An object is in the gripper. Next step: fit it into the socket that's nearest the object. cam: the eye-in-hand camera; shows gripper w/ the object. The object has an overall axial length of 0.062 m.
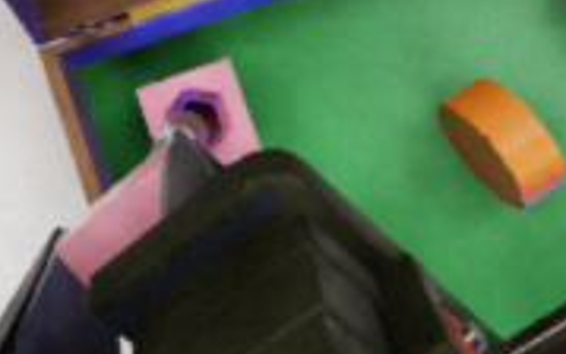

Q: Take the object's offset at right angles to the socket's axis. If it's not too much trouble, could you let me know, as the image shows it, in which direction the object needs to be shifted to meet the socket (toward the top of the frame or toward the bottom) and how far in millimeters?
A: Toward the top of the frame, 3 mm
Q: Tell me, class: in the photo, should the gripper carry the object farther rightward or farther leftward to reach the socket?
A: It should carry it farther rightward.
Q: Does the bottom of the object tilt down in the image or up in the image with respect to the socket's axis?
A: Up
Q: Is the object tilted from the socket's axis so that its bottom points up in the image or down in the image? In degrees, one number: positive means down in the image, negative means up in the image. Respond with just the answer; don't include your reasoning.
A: -19
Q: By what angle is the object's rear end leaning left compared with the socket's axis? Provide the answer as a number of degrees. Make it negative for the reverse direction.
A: 11
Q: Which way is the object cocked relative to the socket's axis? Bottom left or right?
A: Right
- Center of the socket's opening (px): (198, 120)
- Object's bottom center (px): (185, 130)
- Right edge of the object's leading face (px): (207, 132)
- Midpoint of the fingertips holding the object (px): (136, 196)
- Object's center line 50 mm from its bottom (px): (140, 205)
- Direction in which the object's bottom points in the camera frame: [0.26, -0.20, 0.95]
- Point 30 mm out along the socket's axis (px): (200, 115)
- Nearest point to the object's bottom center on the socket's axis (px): (198, 120)
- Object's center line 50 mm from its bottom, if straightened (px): (185, 124)
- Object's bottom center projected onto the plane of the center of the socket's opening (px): (185, 131)
